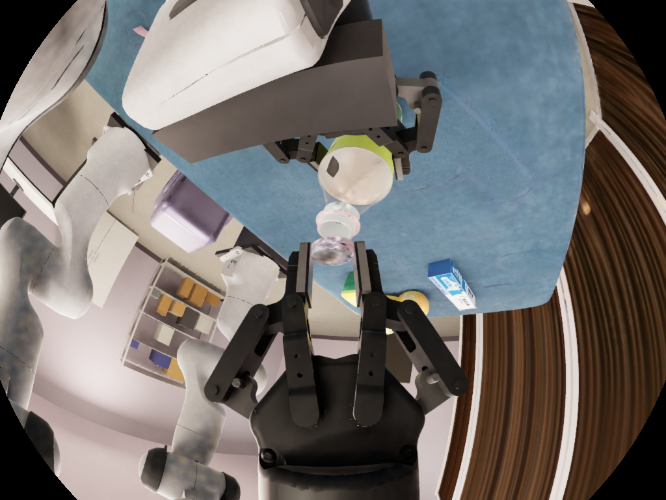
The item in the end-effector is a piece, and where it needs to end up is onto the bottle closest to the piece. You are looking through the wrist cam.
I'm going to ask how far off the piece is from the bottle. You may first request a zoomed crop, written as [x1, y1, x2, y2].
[270, 210, 370, 310]
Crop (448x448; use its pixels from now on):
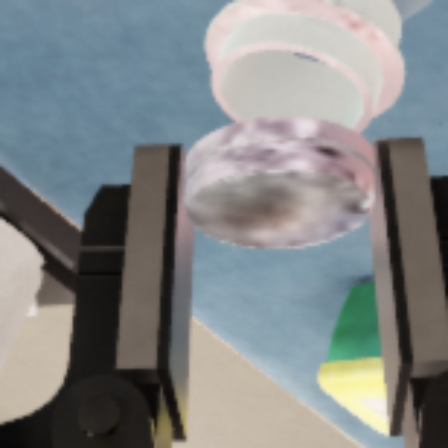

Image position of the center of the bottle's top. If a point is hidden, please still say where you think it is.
(291, 99)

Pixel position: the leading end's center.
(280, 163)

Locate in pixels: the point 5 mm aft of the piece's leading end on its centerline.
(281, 194)

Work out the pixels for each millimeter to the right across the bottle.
6.7

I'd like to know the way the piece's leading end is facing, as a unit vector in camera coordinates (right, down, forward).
[-0.03, -0.89, 0.45]

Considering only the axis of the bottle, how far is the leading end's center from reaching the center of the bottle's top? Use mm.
9.0 mm

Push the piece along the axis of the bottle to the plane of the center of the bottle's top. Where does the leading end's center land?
(293, 114)

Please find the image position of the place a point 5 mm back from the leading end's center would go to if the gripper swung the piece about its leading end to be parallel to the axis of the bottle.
(273, 192)

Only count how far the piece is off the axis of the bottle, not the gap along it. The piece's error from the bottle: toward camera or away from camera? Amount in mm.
Away from camera, 3.8 mm.

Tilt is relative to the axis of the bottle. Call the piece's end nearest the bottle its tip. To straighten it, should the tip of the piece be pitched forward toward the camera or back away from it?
The tip should be pitched back away from the camera.

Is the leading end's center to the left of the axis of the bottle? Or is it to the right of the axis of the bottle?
Right

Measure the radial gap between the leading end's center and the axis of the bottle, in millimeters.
3.9
